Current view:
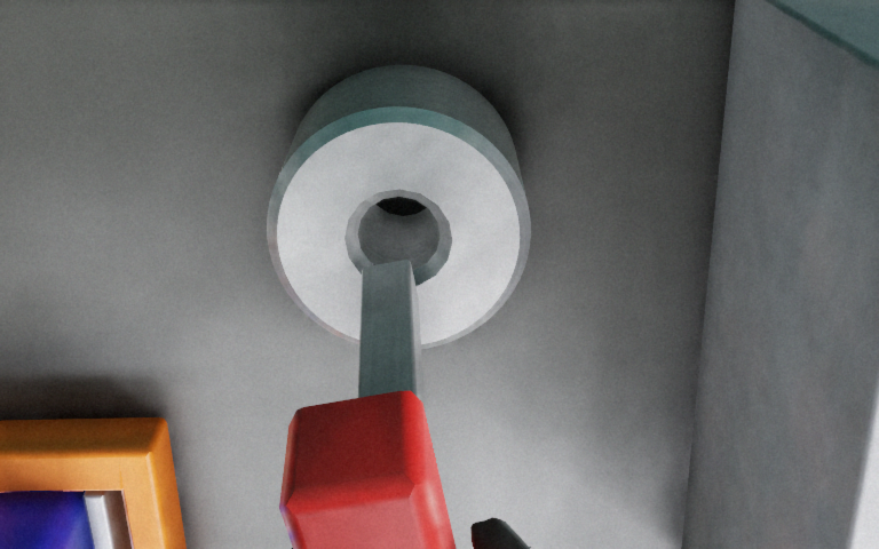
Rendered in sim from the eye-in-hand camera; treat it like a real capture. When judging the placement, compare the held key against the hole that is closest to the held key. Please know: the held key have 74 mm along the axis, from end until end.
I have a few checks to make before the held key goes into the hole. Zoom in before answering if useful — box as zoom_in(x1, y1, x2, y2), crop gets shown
zoom_in(240, 110, 570, 440)
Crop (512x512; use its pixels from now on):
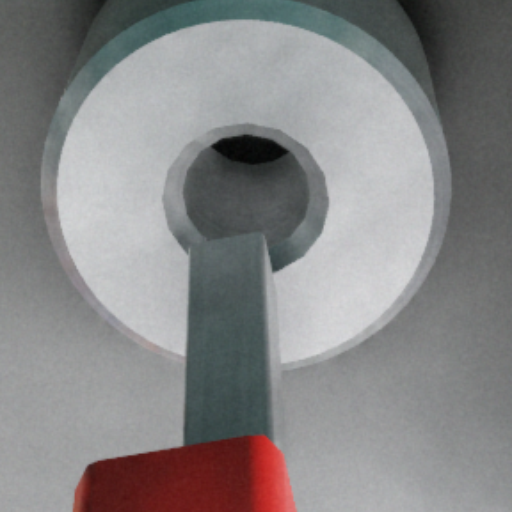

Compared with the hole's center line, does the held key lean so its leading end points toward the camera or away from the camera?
Toward

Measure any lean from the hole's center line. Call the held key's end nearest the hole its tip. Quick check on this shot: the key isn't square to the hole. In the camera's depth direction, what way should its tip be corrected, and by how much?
Away from the camera, 6°
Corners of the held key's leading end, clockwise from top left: (187,241), (263,228), (277,292), (203,305)
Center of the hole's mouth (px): (245,201)

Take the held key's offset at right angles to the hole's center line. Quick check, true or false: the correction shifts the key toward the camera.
True

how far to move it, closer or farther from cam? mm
closer, 5.3 mm
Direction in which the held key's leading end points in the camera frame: [-0.05, -0.51, 0.86]
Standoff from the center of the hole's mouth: 5.4 mm
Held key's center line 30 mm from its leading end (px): (235,442)
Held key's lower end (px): (232,267)
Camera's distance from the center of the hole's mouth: 17.1 cm
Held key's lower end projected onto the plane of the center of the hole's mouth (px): (234,245)
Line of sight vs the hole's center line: 23 degrees

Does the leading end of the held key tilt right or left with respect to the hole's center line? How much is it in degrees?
Left, 3 degrees
